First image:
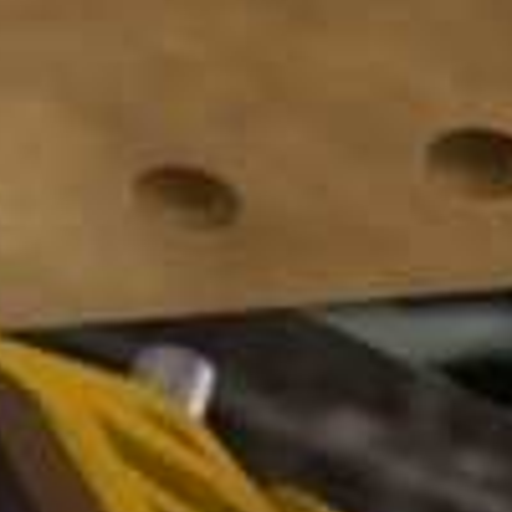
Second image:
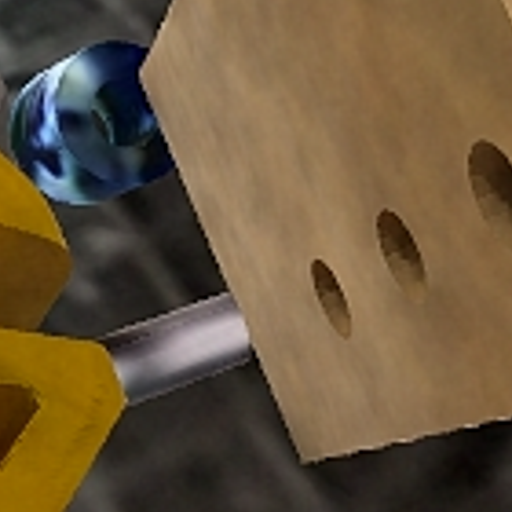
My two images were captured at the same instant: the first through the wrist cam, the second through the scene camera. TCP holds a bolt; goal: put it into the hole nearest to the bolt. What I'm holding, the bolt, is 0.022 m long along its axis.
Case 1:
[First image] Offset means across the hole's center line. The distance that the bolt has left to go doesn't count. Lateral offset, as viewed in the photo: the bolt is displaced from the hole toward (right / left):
Right
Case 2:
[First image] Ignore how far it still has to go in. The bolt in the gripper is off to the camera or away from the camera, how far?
To the camera, 1.4 mm.
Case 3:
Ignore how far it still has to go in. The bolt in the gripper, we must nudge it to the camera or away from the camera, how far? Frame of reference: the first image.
Away from the camera, 1.4 mm.
